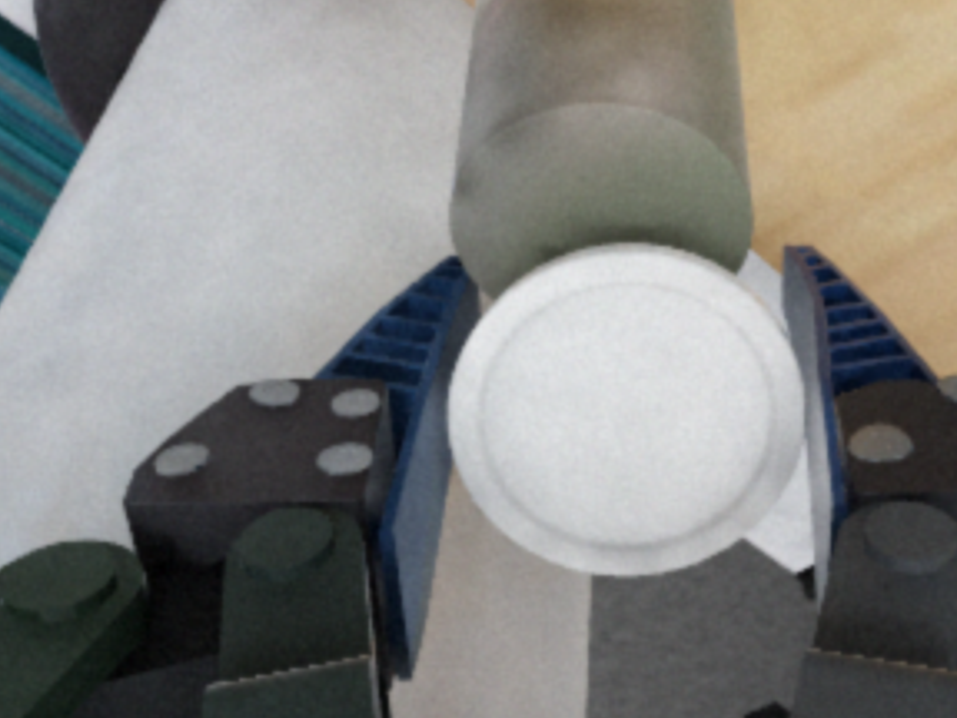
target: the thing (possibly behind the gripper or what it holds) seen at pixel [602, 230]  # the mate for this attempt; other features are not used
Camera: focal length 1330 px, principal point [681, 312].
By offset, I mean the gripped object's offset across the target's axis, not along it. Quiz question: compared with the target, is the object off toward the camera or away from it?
Away from it
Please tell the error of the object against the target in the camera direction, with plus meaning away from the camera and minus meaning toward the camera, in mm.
+10.1 mm
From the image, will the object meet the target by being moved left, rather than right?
Yes
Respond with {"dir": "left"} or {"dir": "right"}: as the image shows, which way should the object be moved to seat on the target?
{"dir": "left"}
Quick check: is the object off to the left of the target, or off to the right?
It's off to the right.
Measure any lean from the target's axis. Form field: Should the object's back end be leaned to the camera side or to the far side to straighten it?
The back end should be leaned 22° to the far side.
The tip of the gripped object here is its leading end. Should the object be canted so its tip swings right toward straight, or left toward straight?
Left
